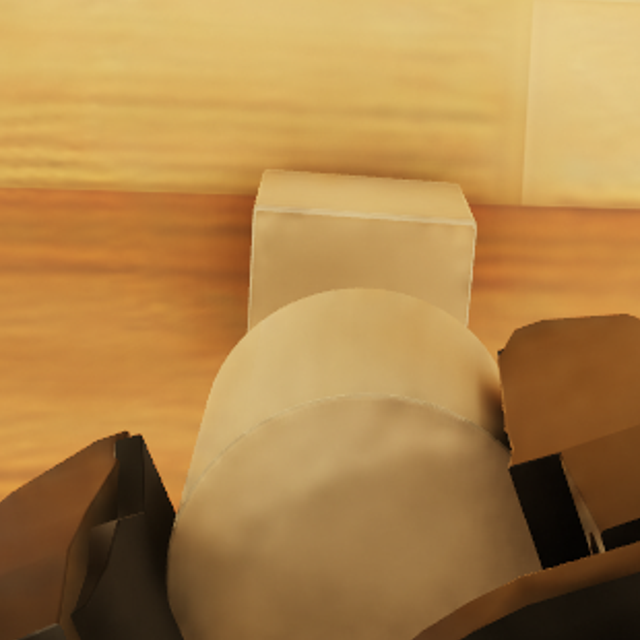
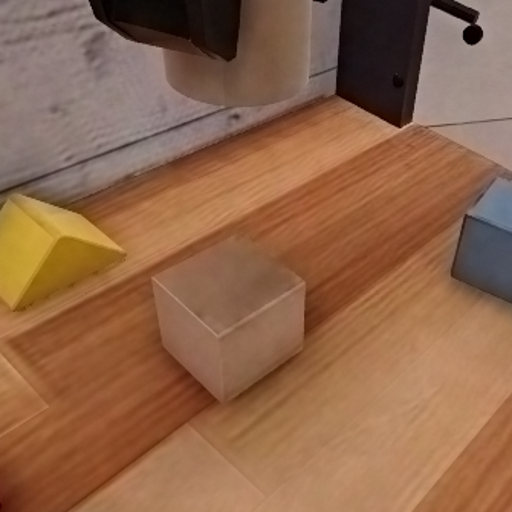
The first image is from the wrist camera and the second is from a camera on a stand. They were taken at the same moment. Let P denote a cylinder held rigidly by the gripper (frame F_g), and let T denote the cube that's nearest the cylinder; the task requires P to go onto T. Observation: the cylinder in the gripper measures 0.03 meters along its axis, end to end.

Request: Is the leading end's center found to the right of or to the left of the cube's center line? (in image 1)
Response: left
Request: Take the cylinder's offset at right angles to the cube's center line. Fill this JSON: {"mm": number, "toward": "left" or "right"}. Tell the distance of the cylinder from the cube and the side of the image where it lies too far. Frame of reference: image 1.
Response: {"mm": 0.7, "toward": "left"}
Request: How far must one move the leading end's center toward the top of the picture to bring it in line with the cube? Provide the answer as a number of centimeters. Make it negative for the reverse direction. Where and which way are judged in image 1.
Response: -0.58
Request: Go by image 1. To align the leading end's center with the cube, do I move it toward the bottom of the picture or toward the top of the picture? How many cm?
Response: 0.58 cm down
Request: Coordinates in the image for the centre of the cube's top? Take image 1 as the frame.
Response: (359, 320)
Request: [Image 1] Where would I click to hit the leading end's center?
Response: (360, 436)
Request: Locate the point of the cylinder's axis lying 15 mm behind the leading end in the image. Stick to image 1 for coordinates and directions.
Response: (362, 500)
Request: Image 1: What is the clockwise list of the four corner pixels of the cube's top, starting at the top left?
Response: (252, 205), (479, 222), (459, 428), (241, 416)
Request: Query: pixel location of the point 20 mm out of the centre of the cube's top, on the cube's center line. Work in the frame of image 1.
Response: (361, 364)
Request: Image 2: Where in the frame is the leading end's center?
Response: (238, 75)
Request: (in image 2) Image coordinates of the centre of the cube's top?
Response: (229, 277)
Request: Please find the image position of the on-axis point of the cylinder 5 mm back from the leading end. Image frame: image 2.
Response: (237, 51)
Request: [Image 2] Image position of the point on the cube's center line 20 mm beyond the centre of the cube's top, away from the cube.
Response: (225, 219)
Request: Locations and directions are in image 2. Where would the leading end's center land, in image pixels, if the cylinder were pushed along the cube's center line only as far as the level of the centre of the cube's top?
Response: (246, 286)
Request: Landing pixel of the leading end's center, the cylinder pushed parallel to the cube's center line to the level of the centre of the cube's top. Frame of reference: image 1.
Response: (352, 279)
